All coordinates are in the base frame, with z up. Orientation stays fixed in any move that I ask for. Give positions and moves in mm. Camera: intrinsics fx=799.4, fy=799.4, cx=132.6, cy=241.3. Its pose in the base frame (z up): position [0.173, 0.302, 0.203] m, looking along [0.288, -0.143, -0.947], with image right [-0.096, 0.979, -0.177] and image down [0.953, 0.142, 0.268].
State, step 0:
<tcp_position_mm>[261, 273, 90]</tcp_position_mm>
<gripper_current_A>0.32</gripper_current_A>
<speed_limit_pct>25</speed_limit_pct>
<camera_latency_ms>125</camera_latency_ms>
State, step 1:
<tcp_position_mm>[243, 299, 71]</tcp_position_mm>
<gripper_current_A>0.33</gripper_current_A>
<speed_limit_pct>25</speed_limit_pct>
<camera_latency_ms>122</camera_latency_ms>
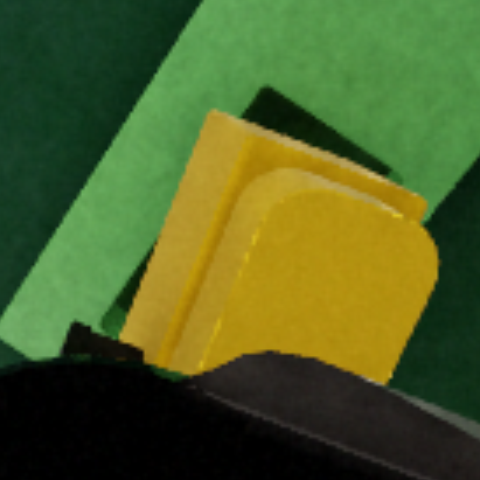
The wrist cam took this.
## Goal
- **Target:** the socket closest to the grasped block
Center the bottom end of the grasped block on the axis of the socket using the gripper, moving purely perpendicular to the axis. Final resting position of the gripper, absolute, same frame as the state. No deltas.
[242, 302, 71]
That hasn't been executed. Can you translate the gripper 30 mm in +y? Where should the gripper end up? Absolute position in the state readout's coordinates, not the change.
[243, 329, 71]
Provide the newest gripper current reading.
0.33 A
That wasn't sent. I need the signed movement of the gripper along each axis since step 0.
[-18, 26, -19]
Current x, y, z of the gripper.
[243, 299, 71]
